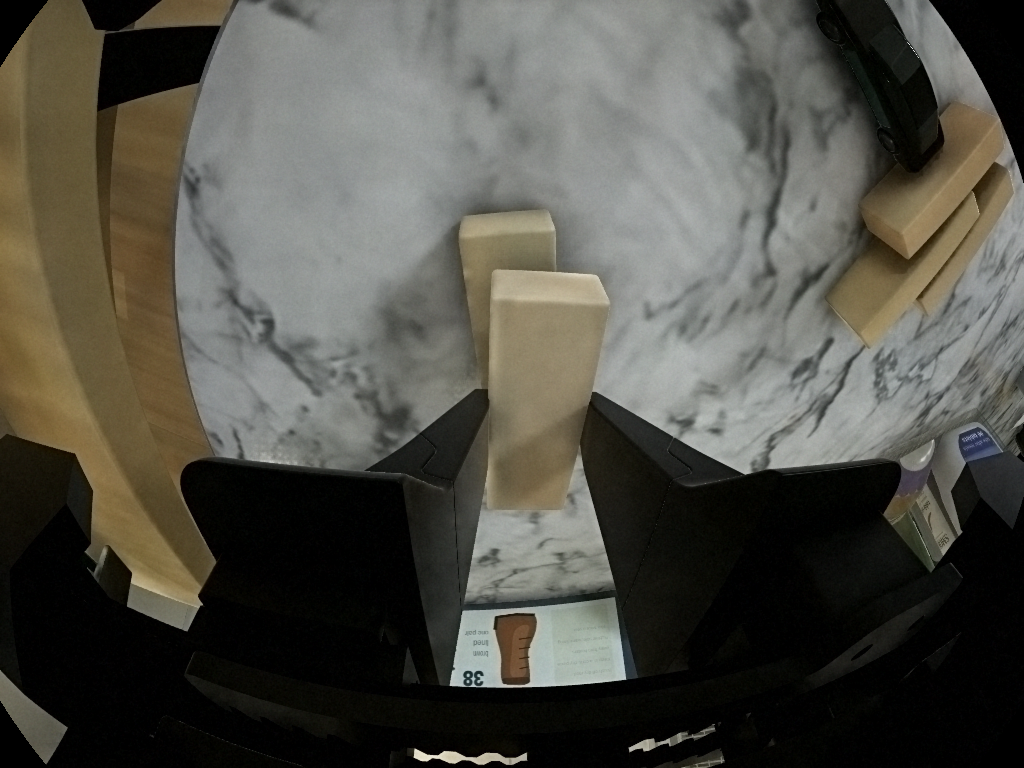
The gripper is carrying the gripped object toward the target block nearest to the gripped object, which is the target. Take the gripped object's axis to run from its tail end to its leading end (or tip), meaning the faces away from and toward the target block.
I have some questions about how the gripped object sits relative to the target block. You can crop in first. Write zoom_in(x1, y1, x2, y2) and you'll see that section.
zoom_in(310, 140, 760, 590)
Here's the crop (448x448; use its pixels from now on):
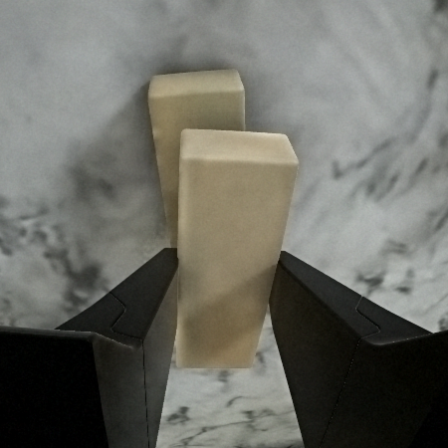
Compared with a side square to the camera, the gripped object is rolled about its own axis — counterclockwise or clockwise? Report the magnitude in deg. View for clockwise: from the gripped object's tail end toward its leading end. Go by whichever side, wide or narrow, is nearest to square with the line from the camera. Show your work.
Across its leading end, its midline runs from [178, 251] to [265, 253]
Square to the camera, that would run from [178, 256] to [266, 248]
So it's rolled about 9° clockwise
Answer: clockwise, 9°
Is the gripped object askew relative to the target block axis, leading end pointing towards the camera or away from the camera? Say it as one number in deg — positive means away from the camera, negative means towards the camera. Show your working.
Leading end at [222, 252]
10 mm back along its center line: [224, 277]
If it were straight, that would be at [225, 278]
The difference has a component of 1.6 px towards the camera
At about 2.5 px/mm, that's 1.6 / 2.5 = 0.6 mm
Its tail end leans asin(0.6 / 10) = 3° that way, so its leading end points away from the camera
Answer: 3
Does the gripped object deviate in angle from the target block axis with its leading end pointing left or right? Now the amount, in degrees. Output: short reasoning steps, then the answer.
Leading end at [222, 252]
10 mm back along its center line: [224, 277]
If it were straight, that would be at [225, 278]
The difference has a component of 0.5 px left
At about 3.75 px/mm, that's 0.5 / 3.75 = 0.1 mm
Its tail end leans asin(0.1 / 10) = 1° that way, so its leading end points right
Answer: right, 1°
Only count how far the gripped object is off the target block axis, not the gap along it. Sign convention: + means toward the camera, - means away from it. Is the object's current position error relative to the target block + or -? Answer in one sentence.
The error is -.
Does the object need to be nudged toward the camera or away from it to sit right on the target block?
Toward it
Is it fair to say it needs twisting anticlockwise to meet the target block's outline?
Yes
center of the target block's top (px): [205, 208]
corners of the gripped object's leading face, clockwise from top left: [181, 127], [287, 132], [248, 334], [176, 334]
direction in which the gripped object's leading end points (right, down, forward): [-0.02, -0.63, 0.77]
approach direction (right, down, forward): [-0.04, -0.68, 0.73]
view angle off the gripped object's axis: 41°
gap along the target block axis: 12.4 mm
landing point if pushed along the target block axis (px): [219, 224]
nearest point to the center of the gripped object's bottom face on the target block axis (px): [207, 236]
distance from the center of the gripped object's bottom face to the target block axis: 7.5 mm
